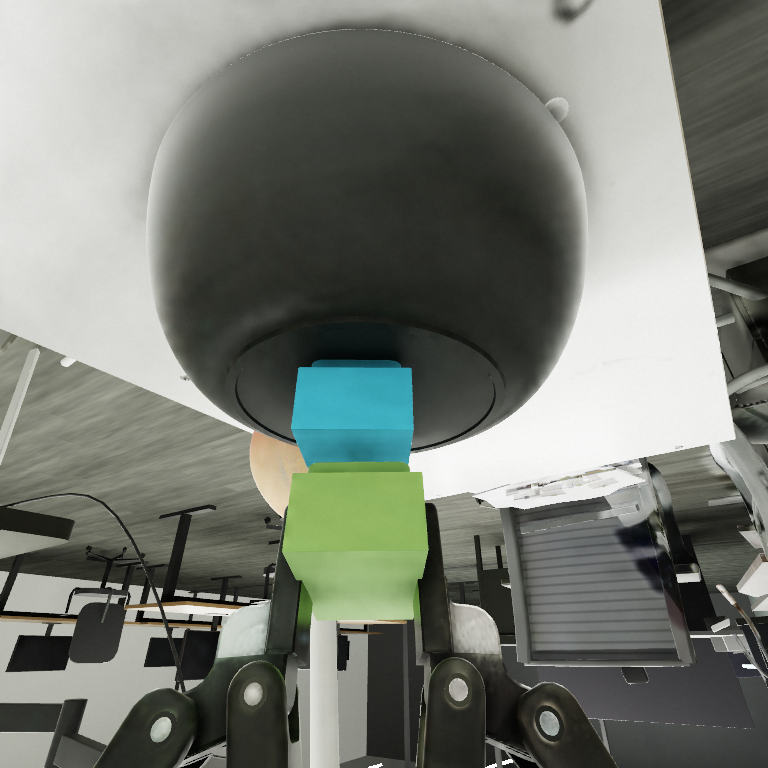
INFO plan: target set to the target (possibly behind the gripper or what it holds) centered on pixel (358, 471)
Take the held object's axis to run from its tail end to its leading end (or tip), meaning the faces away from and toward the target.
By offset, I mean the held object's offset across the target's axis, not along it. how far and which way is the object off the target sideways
2 mm right
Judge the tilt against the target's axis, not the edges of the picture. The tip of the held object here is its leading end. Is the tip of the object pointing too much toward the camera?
No
